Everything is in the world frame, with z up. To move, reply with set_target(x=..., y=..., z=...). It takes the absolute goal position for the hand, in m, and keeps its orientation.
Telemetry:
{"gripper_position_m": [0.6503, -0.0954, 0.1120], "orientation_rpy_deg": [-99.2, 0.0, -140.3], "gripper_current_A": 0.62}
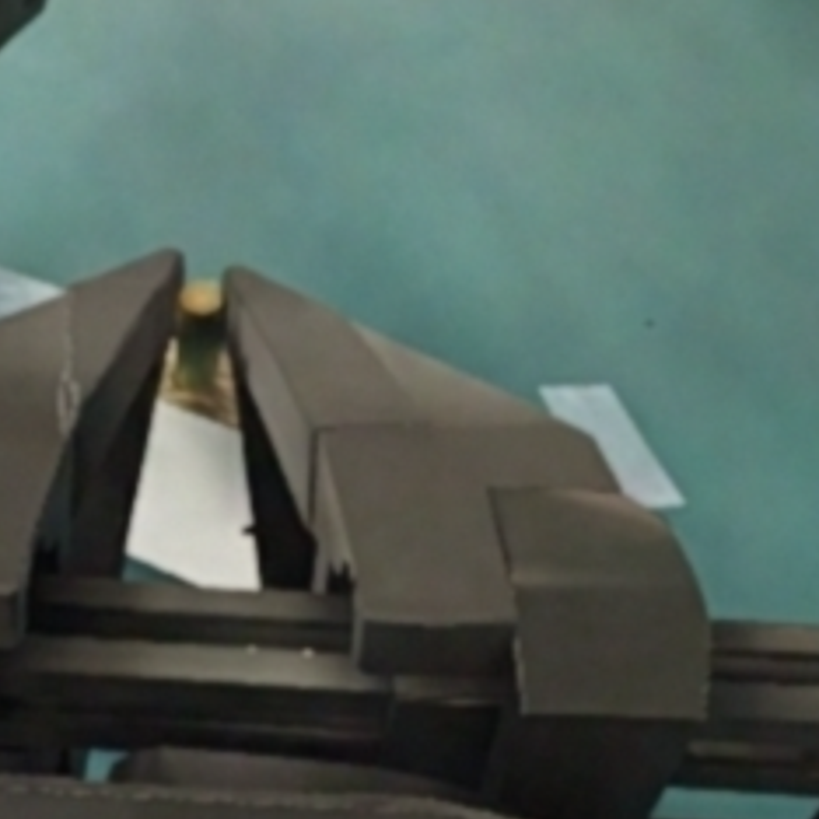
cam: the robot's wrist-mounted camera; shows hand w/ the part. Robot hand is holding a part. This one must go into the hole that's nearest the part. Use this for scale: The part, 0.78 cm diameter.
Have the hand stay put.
set_target(x=0.6503, y=-0.0954, z=0.1120)
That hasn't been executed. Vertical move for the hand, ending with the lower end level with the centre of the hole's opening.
set_target(x=0.6503, y=-0.0954, z=0.1086)
